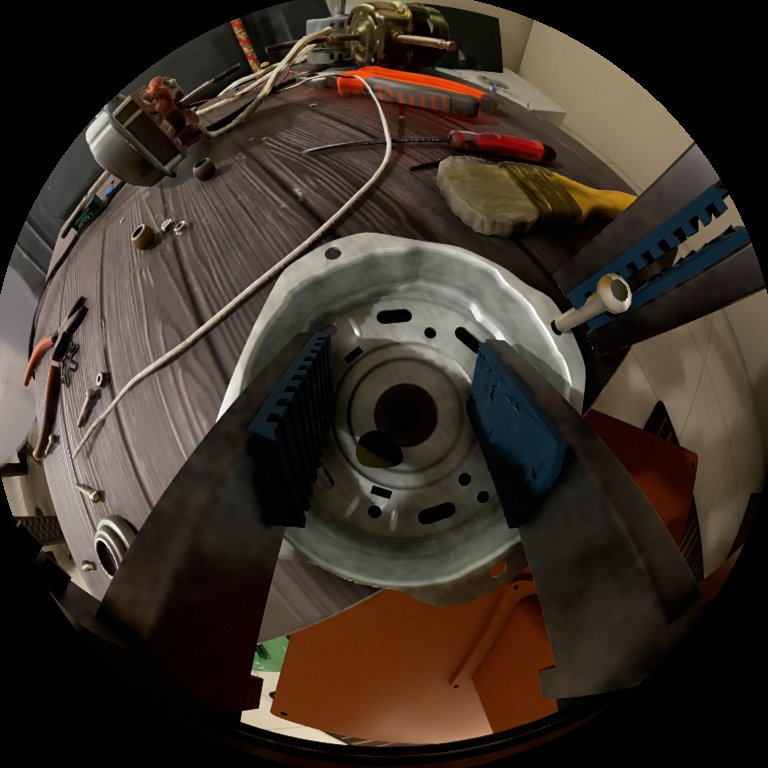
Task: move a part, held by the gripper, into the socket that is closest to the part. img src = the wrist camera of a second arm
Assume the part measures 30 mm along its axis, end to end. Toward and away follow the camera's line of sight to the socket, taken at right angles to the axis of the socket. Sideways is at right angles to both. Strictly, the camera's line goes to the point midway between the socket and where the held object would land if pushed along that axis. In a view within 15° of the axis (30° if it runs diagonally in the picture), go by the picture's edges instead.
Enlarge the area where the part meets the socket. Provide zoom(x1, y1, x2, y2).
zoom(520, 260, 630, 370)
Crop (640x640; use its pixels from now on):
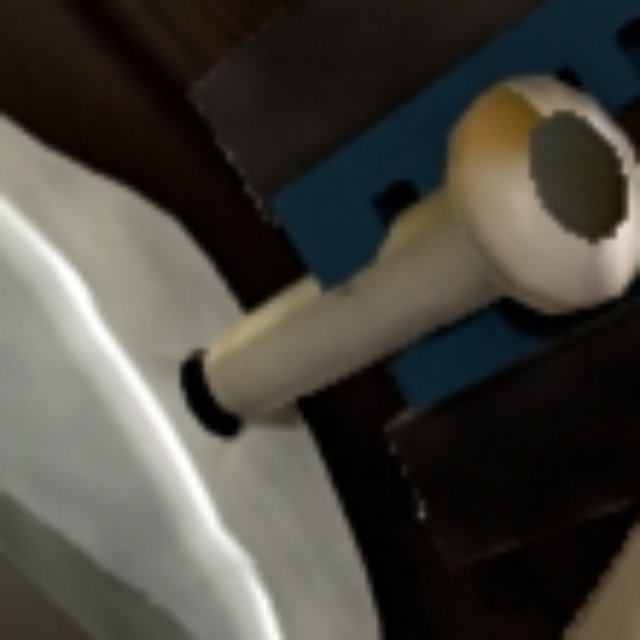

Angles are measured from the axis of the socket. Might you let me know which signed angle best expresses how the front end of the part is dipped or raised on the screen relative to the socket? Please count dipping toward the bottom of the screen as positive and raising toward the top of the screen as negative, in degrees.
-2°

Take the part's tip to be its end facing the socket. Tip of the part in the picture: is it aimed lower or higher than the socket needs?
higher

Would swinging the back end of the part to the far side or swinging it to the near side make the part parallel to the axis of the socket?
far side

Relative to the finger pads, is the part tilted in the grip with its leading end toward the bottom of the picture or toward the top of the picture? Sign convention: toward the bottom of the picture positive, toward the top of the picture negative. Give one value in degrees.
0

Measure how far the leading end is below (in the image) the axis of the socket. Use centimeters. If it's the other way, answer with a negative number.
-0.01

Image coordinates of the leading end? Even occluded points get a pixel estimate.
(238, 376)

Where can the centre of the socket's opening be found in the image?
(218, 393)

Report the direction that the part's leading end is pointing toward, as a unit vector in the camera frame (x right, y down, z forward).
[0.25, 0.00, 0.97]

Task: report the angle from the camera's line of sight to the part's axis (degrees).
26°

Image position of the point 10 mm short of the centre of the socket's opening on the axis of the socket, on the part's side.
(337, 308)

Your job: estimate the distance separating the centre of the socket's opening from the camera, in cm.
8.1 cm

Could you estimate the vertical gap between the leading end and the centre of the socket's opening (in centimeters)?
0.19 cm

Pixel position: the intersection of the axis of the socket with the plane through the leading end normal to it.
(239, 378)

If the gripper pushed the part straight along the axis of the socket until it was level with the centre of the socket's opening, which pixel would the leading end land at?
(217, 391)

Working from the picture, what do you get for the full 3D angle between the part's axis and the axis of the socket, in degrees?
18°
